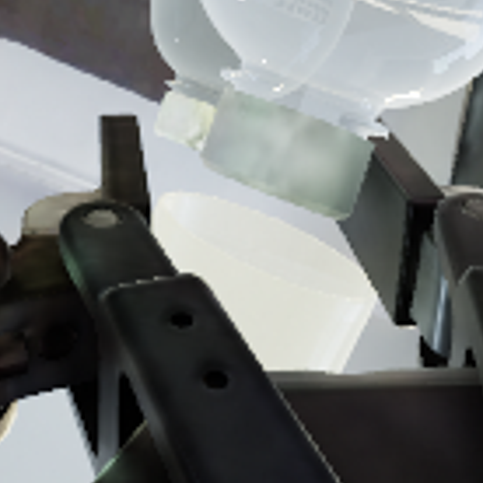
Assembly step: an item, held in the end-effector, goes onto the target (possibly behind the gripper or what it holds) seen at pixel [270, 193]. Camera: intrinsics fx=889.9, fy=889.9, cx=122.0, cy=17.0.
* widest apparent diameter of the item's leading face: 239 px
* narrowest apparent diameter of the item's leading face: 55 px
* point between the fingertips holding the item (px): [232, 161]
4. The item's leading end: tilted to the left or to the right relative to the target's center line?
right
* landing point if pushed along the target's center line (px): [282, 197]
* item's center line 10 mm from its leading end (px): [245, 294]
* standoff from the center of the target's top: 7.7 mm
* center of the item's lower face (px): [266, 240]
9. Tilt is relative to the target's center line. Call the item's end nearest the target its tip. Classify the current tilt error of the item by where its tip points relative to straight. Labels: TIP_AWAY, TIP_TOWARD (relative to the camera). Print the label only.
TIP_TOWARD
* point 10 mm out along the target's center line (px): [250, 248]
